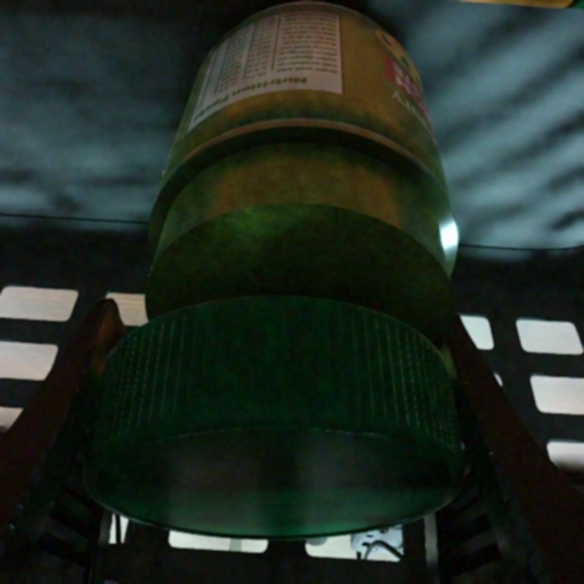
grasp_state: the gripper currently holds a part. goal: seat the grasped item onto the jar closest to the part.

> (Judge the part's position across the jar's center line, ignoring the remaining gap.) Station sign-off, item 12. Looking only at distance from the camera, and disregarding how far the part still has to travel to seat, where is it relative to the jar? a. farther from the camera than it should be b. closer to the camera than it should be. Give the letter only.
a
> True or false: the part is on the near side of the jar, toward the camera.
False
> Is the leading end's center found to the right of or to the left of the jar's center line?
left
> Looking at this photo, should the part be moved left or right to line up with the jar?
It should be moved right.
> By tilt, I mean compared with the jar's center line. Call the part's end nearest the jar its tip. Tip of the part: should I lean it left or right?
Right.
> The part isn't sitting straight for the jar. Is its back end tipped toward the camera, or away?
Away
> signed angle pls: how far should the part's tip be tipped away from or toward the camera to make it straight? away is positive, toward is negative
+5.0°
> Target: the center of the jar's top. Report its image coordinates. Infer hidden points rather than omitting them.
(298, 325)
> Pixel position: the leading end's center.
(276, 395)
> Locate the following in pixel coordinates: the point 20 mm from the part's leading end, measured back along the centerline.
(275, 497)
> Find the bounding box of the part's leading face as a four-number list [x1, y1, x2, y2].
[103, 294, 446, 455]
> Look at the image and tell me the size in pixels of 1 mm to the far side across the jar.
3.2
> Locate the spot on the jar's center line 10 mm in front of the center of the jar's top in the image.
(296, 368)
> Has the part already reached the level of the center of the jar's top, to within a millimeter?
no
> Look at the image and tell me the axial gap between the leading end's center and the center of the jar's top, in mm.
9.0 mm
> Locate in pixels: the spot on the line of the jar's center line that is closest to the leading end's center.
(296, 363)
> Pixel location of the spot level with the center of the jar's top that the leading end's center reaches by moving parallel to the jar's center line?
(279, 358)
